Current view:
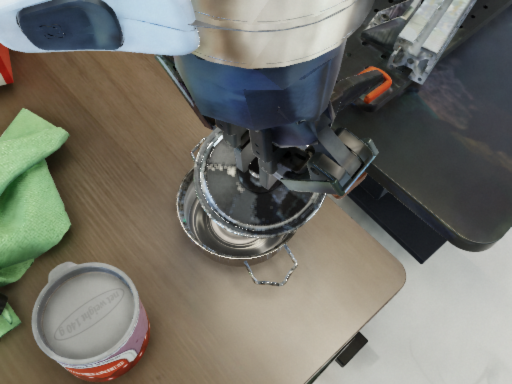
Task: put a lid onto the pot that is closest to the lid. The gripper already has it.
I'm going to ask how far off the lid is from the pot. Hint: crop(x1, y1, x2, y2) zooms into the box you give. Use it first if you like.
crop(120, 0, 430, 310)
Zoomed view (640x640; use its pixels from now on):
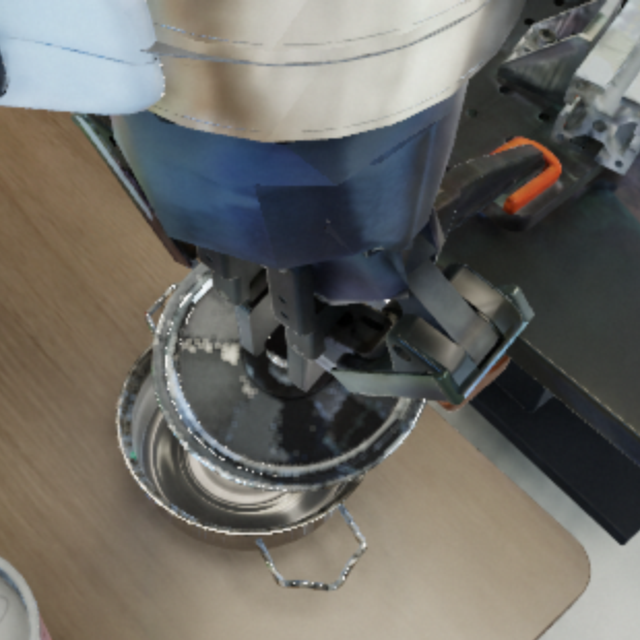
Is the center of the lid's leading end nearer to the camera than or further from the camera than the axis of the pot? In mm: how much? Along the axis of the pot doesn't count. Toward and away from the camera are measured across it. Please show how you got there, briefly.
Leading end at (292, 356), pot at (248, 414)
Gap along the axis ≈ 36.3 mm
Pushed straight on, it lands at (286, 409)
Its miss has a component of 7.9 px further from the camera
Scale that way ≈ 2.26 px/mm
Offset = 7.9 / 2.26 = 3.5 mm
=> 3.5 mm further
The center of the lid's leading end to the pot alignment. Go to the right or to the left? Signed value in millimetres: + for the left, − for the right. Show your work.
Leading end at (292, 356), pot at (248, 414)
Gap along the axis ≈ 36.3 mm
Pushed straight on, it lands at (286, 409)
Its miss has a component of 37.2 px to the right
Scale that way ≈ 2.63 px/mm
Offset = 37.2 / 2.63 = 14.1 mm
=> 14.1
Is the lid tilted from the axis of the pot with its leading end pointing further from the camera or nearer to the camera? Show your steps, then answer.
If it were straight, the lid would be seen about 34° from end-on
It's seen about 22° from end-on
Its rear end leans 34 - 22 = 12° nearer to the camera, so its leading end points further from the camera
=> Further
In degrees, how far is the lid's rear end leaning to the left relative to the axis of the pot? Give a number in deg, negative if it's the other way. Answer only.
6
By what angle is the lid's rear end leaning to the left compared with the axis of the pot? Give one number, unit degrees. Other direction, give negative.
6
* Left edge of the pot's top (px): (116, 403)
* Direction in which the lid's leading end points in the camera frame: [0.07, 0.34, 0.94]
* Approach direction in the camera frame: [-0.05, 0.53, 0.85]
